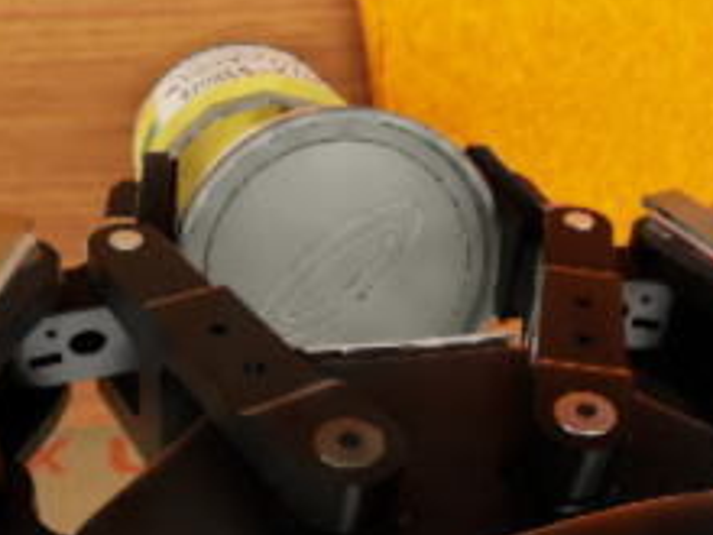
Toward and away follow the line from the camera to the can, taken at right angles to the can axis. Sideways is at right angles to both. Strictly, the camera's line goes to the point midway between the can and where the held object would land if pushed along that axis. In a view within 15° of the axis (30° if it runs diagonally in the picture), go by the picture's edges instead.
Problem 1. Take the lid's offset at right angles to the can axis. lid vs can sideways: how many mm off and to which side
7.3 mm, right
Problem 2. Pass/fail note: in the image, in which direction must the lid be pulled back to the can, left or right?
Left
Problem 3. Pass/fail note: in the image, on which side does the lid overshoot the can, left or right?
Right
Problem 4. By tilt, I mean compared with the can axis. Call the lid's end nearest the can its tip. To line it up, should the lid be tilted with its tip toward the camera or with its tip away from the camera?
Tilt it 12° with its tip toward the camera.
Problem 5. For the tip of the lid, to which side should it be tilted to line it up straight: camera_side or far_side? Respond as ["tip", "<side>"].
["tip", "camera_side"]
